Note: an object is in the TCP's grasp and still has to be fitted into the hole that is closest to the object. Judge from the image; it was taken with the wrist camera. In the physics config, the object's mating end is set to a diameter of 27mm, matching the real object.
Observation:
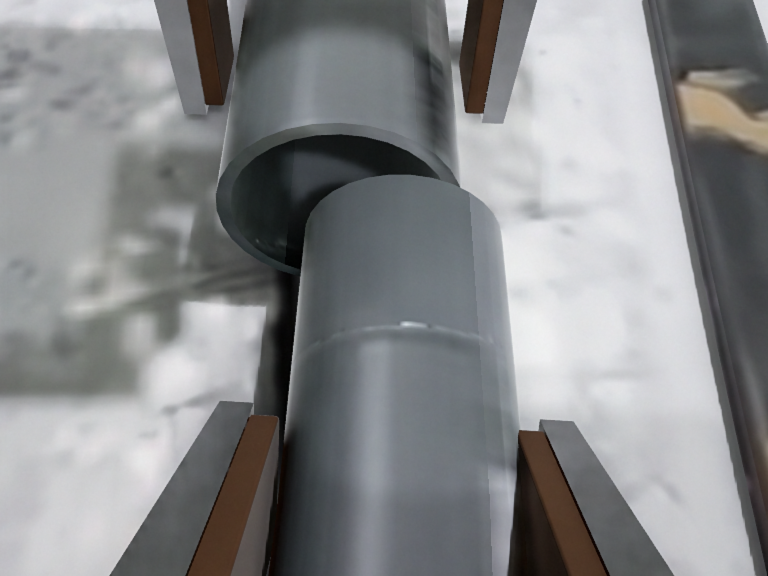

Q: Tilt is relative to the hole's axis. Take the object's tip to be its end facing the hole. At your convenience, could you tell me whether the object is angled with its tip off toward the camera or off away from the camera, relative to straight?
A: Away
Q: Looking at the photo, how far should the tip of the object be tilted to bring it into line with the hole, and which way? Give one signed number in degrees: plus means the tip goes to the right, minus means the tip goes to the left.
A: -3°
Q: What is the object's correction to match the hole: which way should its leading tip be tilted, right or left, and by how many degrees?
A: Left, 3 degrees
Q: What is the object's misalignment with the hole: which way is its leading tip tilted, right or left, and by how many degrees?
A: Right, 3 degrees
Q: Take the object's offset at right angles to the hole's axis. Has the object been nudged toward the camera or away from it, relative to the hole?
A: Away from it
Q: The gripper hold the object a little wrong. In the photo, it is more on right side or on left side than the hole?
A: Right side
